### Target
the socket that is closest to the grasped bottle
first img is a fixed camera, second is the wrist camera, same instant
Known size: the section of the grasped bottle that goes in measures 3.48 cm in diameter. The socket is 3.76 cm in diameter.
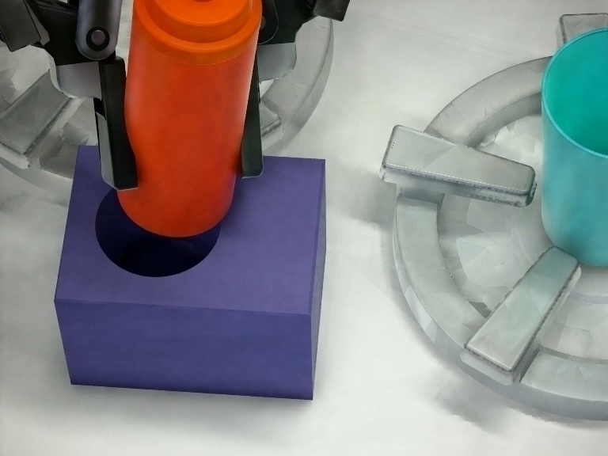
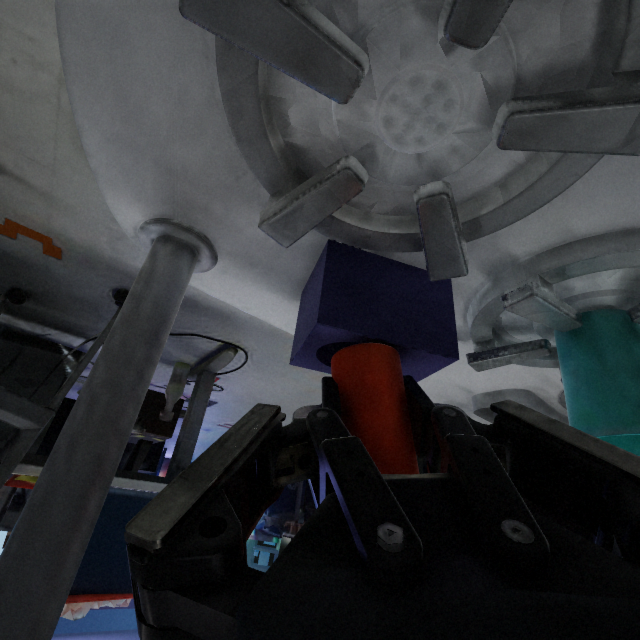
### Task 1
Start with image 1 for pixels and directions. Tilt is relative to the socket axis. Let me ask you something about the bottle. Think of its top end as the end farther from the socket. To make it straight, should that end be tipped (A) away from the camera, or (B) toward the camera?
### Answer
B
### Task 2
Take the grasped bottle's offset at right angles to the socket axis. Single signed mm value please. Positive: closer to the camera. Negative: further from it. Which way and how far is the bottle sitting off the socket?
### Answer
-9
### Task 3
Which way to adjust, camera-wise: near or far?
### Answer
Near.
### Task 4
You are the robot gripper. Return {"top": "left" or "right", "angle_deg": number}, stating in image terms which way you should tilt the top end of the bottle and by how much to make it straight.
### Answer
{"top": "left", "angle_deg": 8}
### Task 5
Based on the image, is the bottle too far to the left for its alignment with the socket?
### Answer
No
